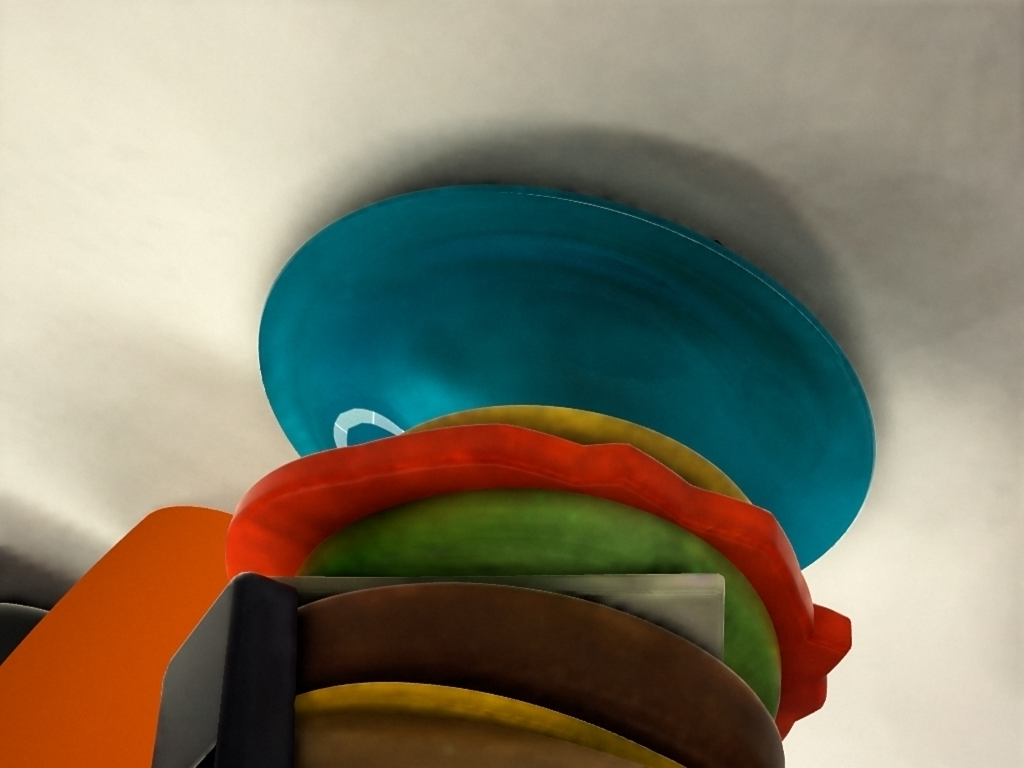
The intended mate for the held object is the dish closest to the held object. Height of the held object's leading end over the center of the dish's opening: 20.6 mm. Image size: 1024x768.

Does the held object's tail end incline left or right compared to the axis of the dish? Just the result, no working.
Right

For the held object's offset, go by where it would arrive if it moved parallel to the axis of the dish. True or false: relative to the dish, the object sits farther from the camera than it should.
False

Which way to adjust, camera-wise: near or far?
Far.

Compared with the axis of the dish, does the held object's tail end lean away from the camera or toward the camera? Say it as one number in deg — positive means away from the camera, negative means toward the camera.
-1

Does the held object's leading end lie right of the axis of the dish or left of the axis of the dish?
Right

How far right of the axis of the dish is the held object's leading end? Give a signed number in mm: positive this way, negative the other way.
+4.7

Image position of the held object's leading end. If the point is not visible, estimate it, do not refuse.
(554, 533)

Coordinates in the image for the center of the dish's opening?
(549, 439)

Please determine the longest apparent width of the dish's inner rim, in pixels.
573

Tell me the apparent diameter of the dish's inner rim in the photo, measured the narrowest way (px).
355

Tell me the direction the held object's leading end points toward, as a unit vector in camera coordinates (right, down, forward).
[0.17, -0.73, 0.66]

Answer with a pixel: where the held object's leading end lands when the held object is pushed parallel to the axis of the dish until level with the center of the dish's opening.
(583, 427)

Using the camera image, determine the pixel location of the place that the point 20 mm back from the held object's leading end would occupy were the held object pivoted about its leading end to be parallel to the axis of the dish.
(520, 655)

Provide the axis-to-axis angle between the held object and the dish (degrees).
5
